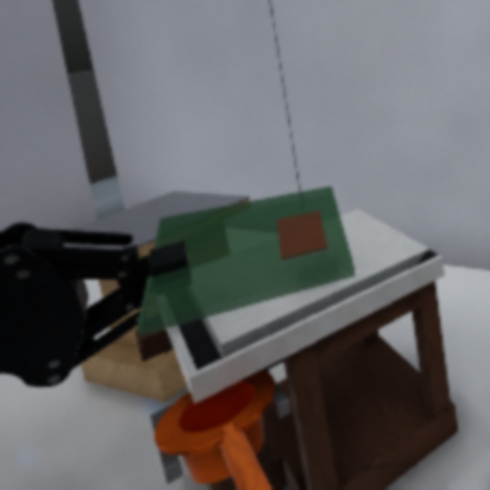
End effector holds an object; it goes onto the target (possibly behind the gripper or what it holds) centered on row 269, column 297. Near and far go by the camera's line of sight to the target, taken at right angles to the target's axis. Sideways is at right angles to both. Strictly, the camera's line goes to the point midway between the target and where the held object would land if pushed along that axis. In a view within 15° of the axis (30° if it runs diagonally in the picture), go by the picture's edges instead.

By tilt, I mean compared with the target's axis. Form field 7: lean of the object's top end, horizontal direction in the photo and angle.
Right, 2°
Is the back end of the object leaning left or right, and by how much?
Right, 2°
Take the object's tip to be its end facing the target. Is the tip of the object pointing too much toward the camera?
No
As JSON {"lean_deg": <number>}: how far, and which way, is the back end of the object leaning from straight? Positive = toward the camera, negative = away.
{"lean_deg": 16}
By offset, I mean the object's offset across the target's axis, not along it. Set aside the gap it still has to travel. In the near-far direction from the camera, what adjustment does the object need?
Move it farther from the camera.
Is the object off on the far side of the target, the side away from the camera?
No
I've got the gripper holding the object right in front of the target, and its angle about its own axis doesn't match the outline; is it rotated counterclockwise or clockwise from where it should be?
It's rotated 15° clockwise from where it should be.
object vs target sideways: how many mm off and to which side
22 mm, left
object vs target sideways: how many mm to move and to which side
22 mm, right
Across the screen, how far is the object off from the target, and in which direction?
22 mm to the left
